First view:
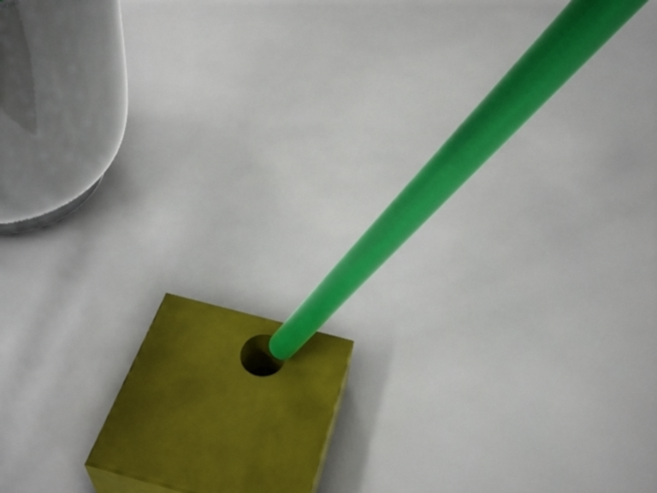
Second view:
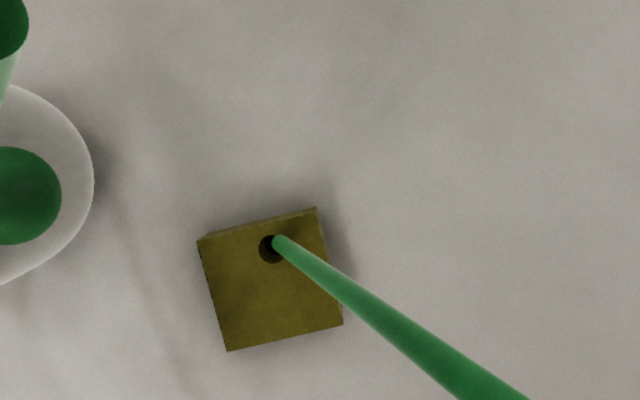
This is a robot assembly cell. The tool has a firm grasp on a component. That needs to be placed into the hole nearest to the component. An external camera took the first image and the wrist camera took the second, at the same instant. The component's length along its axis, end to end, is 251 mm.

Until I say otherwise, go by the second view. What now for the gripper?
Tilt the component's rear end 20 degrees to the left, pivoting on its leading end. Shift the component 3.9 mm to the left and 3.5 mm toward the bottom of the picture. Then push it straight in.
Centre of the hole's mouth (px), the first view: (263, 355)
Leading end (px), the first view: (282, 345)
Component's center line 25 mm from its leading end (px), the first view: (313, 313)
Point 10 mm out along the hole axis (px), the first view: (263, 335)
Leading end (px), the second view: (279, 243)
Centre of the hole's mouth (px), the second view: (272, 249)
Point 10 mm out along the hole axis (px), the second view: (269, 254)
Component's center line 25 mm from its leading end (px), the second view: (295, 254)
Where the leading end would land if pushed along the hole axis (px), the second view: (280, 241)
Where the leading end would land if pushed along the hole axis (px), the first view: (282, 351)
